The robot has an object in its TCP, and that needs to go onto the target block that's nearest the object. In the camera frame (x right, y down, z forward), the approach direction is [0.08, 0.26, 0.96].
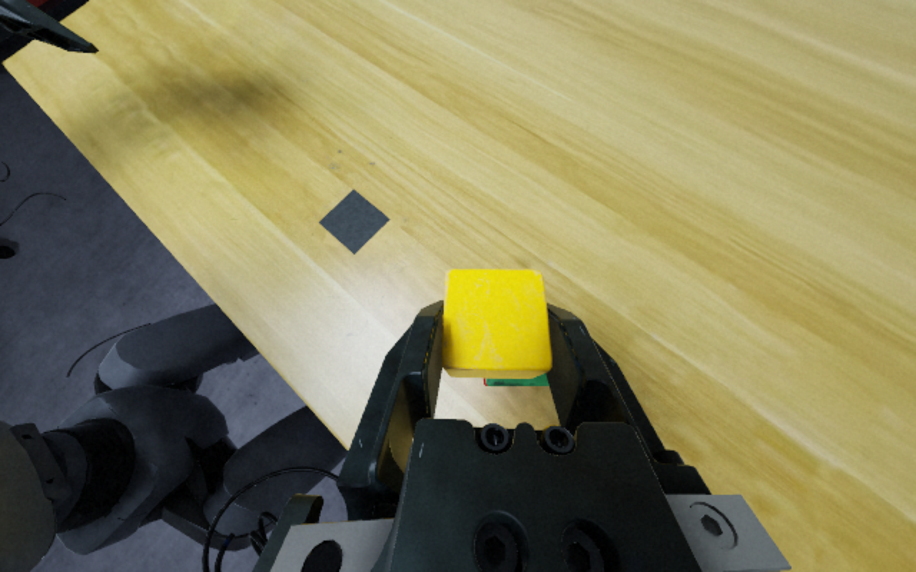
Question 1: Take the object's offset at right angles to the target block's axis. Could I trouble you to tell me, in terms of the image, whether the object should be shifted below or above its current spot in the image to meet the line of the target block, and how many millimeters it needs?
Below, 4.9 mm
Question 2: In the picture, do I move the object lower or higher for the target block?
Move it lower in the picture.
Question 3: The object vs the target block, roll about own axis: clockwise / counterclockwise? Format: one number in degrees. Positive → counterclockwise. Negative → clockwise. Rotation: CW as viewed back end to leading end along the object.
-1.5
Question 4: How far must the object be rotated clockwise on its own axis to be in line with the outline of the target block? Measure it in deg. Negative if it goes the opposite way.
-1.5
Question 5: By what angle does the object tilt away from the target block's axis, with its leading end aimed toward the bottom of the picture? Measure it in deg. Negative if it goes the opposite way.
+7.5
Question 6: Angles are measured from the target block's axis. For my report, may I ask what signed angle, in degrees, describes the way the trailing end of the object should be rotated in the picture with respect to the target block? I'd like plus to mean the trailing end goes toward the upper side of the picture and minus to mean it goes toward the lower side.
-7.5°
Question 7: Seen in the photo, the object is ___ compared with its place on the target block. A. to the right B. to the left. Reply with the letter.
B
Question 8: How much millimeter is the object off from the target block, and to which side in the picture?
18.2 mm to the left
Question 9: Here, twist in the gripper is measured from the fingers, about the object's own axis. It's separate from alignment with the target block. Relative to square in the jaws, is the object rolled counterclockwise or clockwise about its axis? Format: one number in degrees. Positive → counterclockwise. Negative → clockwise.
+1.2
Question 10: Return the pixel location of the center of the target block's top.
(520, 348)
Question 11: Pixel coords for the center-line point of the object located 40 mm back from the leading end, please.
(495, 315)
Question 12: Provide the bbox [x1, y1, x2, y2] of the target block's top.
[483, 312, 561, 386]
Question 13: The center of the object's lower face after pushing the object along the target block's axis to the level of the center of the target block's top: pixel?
(488, 339)
